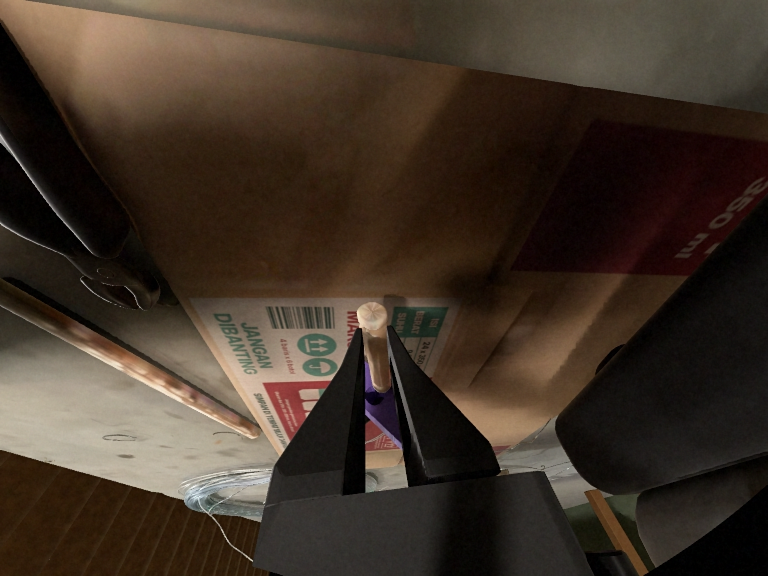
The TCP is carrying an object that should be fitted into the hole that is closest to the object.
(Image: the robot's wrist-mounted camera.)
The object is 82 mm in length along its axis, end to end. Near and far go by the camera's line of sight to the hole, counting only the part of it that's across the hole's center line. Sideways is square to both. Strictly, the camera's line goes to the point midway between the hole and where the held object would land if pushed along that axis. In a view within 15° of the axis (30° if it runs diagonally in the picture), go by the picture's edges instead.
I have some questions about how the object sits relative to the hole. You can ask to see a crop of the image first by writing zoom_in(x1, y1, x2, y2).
zoom_in(340, 330, 440, 430)
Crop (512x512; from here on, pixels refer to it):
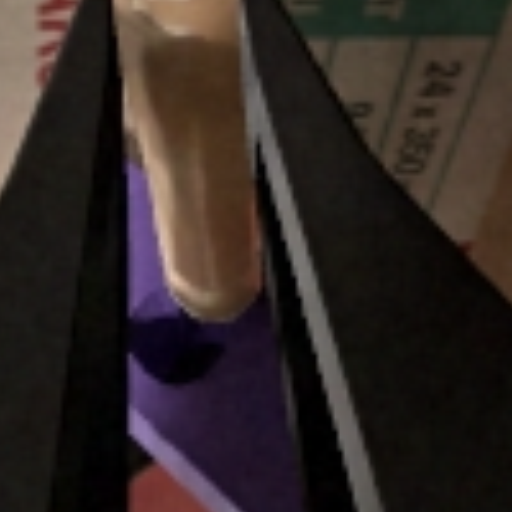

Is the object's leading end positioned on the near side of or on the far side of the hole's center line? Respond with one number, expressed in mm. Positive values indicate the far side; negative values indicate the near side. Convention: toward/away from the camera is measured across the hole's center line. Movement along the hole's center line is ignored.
4.0

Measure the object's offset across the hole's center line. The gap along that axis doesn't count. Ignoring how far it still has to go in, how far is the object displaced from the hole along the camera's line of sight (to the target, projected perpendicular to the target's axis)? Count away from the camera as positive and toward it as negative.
+4.0 mm

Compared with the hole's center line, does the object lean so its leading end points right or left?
left

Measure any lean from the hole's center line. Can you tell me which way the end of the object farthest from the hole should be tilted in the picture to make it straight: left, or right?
Left

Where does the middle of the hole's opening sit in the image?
(177, 331)

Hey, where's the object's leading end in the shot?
(213, 275)

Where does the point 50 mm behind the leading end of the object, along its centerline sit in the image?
(187, 82)

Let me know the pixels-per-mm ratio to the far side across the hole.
6.4

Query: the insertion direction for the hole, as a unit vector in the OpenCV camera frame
[0.20, 0.73, 0.65]

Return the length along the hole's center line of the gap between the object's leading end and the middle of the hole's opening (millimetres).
1.5 mm

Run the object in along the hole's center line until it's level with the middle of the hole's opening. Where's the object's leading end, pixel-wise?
(215, 279)

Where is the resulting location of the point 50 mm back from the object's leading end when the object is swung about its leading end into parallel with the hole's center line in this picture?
(130, 89)
